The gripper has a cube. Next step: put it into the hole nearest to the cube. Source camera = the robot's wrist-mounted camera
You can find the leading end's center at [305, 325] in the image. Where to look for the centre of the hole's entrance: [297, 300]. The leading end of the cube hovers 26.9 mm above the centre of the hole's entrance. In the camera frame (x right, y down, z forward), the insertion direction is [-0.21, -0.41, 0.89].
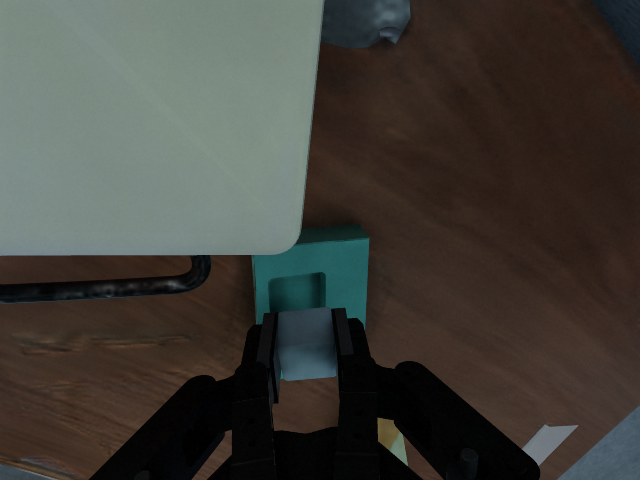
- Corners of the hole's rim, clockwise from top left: [267, 277], [325, 271], [325, 322], [270, 328]
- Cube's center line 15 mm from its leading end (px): [306, 351]
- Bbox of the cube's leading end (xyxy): [276, 304, 333, 344]
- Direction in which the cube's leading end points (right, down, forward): [-0.05, -0.64, 0.76]
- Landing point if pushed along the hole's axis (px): [296, 296]
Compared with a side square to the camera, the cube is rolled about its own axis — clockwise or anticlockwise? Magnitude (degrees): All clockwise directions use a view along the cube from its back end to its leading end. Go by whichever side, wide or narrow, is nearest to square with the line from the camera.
Anticlockwise, 4°
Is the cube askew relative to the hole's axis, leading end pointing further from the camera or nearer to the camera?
Nearer
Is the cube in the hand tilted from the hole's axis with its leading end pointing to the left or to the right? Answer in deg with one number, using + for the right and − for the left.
+12
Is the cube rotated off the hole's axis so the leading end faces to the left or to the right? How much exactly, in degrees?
Right, 12°
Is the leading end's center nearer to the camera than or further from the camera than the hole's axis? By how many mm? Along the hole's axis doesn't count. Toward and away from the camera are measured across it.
Nearer, 3.0 mm
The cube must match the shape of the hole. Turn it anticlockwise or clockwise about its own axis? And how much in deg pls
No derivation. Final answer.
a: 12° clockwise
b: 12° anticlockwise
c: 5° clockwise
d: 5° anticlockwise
c
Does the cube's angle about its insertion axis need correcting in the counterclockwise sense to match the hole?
No.
